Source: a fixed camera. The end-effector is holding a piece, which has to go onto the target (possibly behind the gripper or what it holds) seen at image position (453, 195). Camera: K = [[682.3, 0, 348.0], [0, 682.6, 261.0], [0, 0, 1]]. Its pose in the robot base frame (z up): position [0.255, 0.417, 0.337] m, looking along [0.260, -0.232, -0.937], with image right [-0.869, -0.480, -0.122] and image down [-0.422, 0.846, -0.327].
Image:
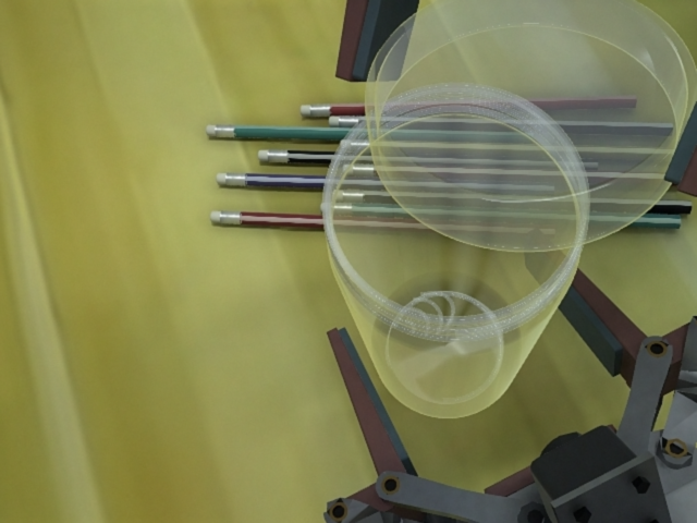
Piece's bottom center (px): (520, 124)
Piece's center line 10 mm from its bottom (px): (523, 93)
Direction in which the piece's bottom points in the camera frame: [0.16, 0.53, 0.84]
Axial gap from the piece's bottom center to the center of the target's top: 11.7 mm
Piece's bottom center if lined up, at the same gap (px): (454, 174)
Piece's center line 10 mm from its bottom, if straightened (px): (526, 101)
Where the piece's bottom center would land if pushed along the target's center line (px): (515, 148)

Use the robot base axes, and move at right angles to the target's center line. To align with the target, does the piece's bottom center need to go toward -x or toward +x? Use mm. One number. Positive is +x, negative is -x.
8.4

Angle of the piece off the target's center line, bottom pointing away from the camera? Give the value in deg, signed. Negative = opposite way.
-12

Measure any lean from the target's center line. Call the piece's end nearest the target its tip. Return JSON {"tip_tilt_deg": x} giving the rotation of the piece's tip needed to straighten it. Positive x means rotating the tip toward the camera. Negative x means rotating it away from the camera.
{"tip_tilt_deg": -12}

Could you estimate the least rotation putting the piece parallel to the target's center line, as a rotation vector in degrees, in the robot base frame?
[-10, -8, 0]

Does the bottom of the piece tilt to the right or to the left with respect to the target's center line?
Right

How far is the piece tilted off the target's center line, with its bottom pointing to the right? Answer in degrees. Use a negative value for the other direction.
5

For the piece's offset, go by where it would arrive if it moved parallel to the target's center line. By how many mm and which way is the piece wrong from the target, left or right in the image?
13.6 mm right

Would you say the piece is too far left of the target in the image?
No

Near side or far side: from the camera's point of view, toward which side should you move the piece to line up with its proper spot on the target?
Near side

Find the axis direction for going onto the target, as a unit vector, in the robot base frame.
[0.00, 0.00, -1.00]
